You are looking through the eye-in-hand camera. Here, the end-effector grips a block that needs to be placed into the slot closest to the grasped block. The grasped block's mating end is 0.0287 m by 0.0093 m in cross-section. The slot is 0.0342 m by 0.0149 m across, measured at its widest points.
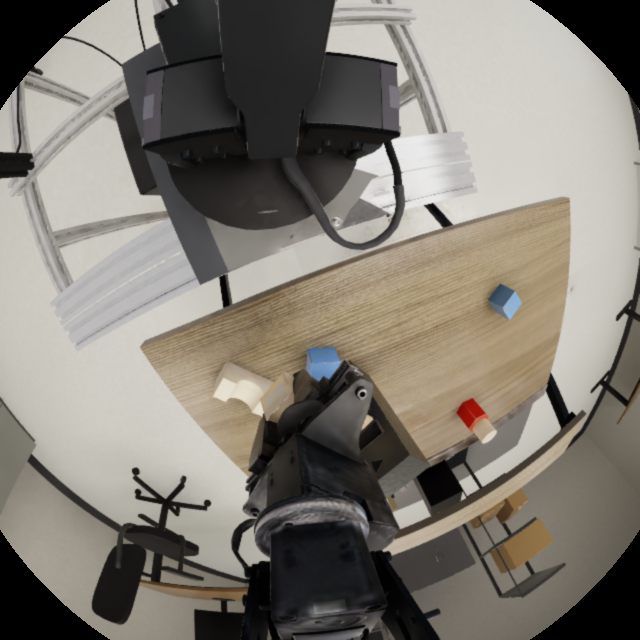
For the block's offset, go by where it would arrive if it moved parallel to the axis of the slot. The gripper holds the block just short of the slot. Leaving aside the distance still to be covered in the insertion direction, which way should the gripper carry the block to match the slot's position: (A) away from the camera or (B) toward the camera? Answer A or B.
B
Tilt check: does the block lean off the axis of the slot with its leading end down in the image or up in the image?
up
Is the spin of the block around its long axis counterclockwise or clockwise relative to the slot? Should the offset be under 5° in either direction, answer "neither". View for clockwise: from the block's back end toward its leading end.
neither
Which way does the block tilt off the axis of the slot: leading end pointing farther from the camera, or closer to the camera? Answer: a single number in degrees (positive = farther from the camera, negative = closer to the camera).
4.7
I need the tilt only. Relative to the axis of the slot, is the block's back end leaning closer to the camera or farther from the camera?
closer
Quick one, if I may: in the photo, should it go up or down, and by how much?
Down, 7 mm
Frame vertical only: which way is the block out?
Toward the top
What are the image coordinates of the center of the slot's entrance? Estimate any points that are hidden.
(364,439)
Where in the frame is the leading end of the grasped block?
(361,429)
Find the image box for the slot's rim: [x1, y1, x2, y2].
[347, 421, 382, 457]
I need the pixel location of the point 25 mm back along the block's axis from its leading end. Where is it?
(342,422)
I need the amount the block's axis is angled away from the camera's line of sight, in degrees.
40.4
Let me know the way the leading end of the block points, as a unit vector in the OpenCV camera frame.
[0.71, 0.48, 0.51]
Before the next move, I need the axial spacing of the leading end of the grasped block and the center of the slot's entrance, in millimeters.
5
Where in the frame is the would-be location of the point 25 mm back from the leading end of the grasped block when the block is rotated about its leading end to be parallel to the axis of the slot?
(342,418)
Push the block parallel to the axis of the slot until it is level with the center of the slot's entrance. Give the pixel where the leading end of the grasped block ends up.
(365,431)
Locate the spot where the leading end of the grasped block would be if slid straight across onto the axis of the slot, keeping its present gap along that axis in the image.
(360,437)
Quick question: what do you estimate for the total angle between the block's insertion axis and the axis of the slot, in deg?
8.5
